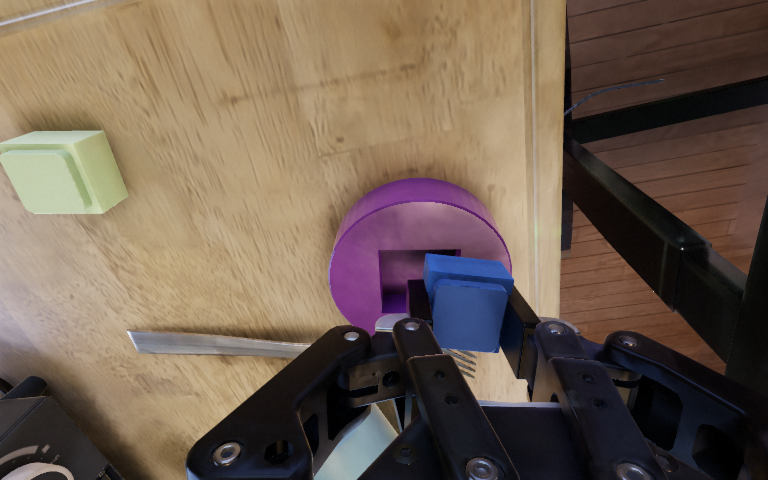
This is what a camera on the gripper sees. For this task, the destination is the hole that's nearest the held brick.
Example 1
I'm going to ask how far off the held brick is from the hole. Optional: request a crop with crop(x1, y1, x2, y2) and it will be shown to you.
crop(340, 150, 640, 450)
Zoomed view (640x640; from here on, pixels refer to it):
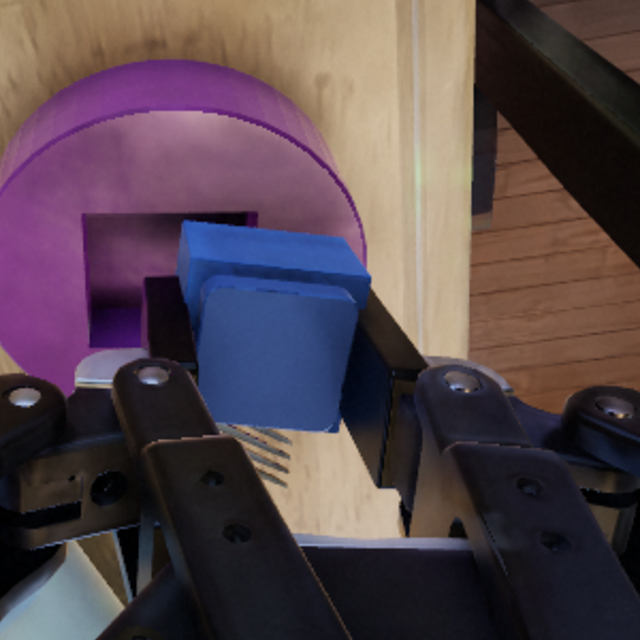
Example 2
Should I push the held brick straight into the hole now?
Not yet. Tilt the held brick's rear end 3° left and 12° farther from the camera, pivoting on its leading end. Twist it 8° counterclockwise, as seen from its rear end. Shift the held brick 16.3 mm left. Then slide it straight in.
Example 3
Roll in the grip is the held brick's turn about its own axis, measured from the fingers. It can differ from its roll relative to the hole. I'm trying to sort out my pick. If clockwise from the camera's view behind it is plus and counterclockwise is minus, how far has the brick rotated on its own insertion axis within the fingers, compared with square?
5°
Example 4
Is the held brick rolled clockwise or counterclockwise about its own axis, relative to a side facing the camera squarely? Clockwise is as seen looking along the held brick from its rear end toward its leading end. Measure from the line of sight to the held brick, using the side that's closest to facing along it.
clockwise
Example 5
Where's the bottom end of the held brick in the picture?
[251, 302]
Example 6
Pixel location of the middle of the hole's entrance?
[168, 283]
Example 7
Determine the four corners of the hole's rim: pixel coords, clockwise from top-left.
[81, 213], [258, 210], [248, 347], [88, 349]
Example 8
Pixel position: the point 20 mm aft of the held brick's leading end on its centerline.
[268, 351]
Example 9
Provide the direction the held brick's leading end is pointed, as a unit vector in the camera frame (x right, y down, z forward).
[0.02, -0.31, 0.95]
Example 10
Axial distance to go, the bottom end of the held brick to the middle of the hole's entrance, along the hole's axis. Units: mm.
11.1 mm
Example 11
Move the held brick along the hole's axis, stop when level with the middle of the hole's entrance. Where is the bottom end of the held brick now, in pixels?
[244, 270]
